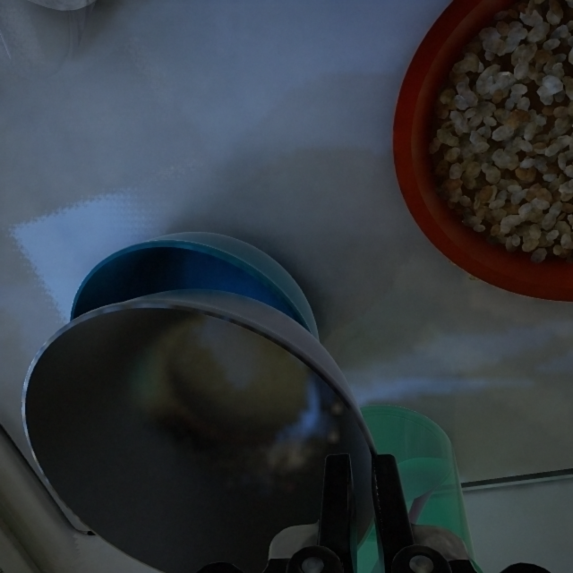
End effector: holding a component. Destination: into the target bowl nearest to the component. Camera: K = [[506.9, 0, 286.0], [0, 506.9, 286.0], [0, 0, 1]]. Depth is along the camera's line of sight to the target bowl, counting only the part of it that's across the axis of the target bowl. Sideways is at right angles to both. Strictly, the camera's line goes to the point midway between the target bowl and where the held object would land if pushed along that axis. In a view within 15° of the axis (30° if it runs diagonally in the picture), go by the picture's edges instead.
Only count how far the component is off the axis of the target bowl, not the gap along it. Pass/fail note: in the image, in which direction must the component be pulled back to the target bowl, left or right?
Left
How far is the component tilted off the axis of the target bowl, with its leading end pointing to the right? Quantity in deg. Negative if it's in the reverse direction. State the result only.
-1
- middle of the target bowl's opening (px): (189, 365)
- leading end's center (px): (235, 379)
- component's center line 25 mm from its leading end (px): (215, 417)
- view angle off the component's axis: 38°
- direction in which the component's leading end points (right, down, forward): [0.20, -0.40, 0.90]
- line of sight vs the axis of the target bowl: 41°
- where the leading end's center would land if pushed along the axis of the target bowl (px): (237, 374)
